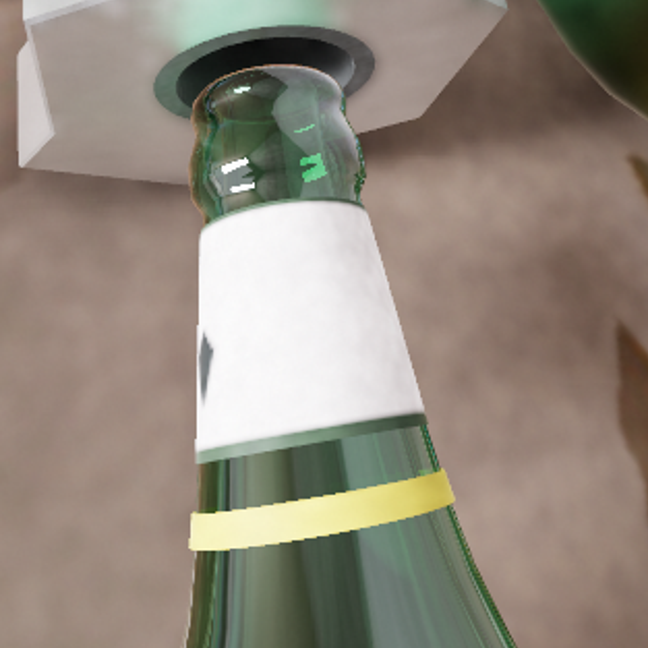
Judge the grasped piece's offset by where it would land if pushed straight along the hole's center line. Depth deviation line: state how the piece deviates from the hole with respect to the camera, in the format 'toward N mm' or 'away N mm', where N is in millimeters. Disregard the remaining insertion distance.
away 2.8 mm
